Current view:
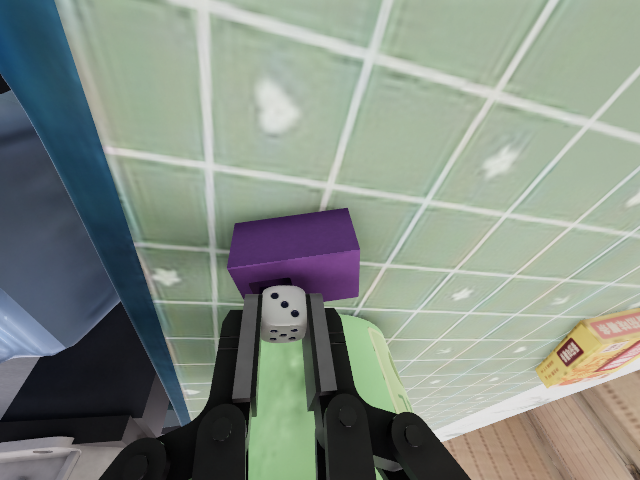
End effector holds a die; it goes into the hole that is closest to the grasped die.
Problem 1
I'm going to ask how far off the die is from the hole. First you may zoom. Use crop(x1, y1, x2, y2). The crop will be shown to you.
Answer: crop(230, 240, 350, 360)
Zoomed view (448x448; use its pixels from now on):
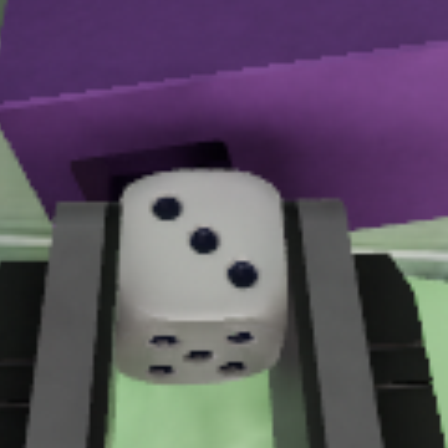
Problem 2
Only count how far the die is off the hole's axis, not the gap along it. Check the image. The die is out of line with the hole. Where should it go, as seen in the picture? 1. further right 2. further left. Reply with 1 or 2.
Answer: 2
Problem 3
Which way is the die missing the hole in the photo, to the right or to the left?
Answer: It's missing it to the right.
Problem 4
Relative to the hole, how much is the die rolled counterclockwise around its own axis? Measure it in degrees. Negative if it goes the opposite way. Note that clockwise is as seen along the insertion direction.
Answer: -14
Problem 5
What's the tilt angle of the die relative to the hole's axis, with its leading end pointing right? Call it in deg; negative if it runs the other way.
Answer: 0
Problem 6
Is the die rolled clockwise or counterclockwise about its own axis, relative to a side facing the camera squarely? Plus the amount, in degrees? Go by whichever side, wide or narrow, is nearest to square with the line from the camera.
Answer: 4° clockwise
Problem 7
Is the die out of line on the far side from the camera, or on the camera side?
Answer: On the camera side, 4.4 mm.
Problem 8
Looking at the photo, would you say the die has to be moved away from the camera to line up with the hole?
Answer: Yes
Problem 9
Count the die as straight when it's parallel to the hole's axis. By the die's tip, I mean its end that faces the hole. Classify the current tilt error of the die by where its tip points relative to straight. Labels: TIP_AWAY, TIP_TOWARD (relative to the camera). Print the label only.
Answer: TIP_TOWARD
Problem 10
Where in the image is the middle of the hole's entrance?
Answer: (162, 194)
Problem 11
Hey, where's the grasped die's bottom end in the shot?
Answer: (197, 206)
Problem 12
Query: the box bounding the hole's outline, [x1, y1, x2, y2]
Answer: [66, 138, 248, 244]
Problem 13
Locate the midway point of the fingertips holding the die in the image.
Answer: (197, 301)
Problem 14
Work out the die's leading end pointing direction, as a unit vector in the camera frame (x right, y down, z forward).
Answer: [-0.10, -0.75, 0.65]
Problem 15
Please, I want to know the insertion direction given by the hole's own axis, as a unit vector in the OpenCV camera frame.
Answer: [-0.11, -0.70, 0.71]
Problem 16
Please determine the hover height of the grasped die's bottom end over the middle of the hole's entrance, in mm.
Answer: 4.8
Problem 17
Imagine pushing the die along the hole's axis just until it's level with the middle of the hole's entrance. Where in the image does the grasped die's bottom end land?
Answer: (197, 172)
